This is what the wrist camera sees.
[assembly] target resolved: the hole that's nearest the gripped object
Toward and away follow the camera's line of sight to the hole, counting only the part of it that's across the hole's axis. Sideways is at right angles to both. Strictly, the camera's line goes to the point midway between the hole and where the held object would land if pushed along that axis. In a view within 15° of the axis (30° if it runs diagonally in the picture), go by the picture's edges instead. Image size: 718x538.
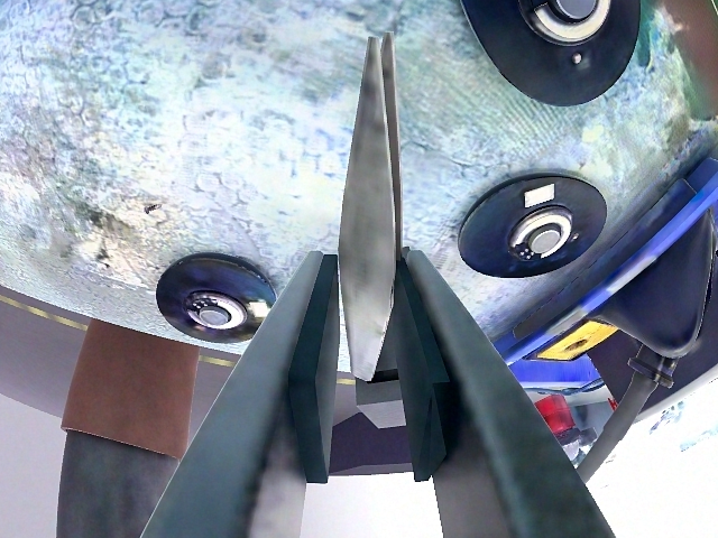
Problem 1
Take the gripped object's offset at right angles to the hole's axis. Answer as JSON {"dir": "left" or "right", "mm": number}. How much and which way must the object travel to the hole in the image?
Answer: {"dir": "right", "mm": 7.4}
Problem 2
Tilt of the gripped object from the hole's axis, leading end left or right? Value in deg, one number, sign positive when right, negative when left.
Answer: -13
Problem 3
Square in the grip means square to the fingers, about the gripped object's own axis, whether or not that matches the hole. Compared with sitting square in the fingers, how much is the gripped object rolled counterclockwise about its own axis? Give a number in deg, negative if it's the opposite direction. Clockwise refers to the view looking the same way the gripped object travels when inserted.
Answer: -26
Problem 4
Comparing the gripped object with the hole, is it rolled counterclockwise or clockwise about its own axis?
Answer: clockwise
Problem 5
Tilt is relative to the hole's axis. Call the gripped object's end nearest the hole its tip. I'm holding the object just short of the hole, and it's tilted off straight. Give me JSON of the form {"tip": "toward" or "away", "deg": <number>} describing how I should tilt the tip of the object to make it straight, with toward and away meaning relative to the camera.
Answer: {"tip": "toward", "deg": 7}
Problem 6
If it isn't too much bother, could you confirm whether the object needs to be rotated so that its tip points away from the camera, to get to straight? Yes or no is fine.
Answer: No
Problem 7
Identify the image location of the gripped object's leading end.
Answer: (361, 376)
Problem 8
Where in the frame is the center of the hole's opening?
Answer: (382, 376)
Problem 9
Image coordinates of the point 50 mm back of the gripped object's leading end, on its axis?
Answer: (365, 315)
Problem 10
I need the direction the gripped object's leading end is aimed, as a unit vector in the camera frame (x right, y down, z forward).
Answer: [-0.02, 0.62, 0.78]
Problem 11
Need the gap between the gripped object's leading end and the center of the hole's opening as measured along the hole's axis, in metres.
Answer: 0.0026 m
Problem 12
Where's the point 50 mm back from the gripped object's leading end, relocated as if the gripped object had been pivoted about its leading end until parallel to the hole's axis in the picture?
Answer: (321, 316)
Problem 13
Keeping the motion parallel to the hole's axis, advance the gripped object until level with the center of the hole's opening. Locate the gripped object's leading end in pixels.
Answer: (363, 378)
